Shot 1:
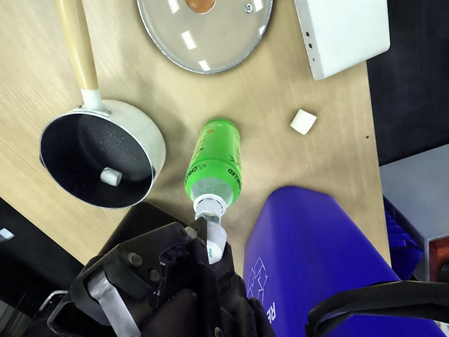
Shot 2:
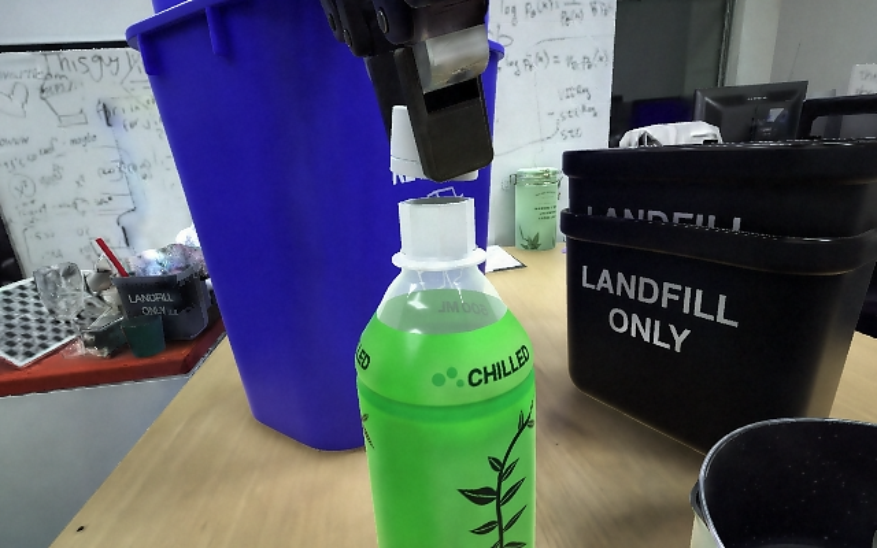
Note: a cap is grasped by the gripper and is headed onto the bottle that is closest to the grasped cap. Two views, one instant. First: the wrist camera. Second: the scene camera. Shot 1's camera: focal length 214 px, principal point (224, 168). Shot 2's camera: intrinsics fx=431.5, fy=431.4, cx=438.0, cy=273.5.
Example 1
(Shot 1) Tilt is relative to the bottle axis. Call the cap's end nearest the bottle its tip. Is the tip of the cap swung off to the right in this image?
Yes.
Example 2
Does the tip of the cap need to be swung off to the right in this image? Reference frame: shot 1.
No.
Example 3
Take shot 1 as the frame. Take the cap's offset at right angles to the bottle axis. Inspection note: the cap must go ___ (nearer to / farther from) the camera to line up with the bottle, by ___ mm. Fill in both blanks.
Nearer to, 7 mm
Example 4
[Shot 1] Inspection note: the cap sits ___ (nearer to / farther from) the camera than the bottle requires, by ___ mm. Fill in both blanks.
Farther from, 7 mm
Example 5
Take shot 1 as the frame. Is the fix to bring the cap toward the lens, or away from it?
Toward the lens, 7 mm.
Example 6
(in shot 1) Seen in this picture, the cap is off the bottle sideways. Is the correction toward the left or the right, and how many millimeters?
Toward the left, 4 mm
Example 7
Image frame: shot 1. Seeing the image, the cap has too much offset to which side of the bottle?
The right
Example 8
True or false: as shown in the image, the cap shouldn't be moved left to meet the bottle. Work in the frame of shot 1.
False
